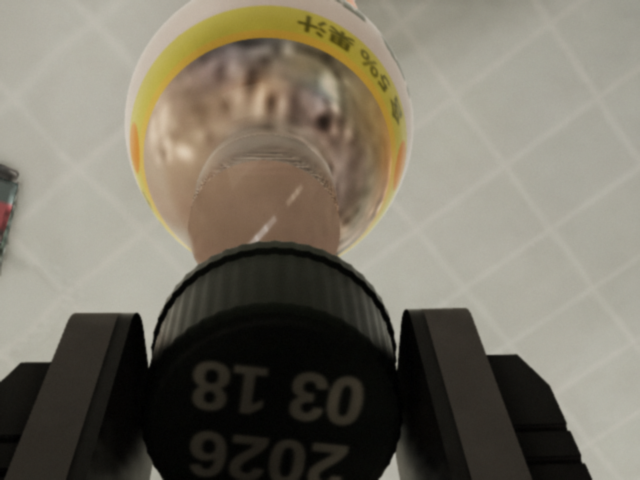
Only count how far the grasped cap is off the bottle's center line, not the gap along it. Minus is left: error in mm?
2.0 mm

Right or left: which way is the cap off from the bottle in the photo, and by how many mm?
Right, 2.0 mm

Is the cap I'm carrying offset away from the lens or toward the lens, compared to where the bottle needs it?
It's offset away from the lens.

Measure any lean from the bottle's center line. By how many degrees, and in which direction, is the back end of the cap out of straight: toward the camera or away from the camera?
2°, toward the camera
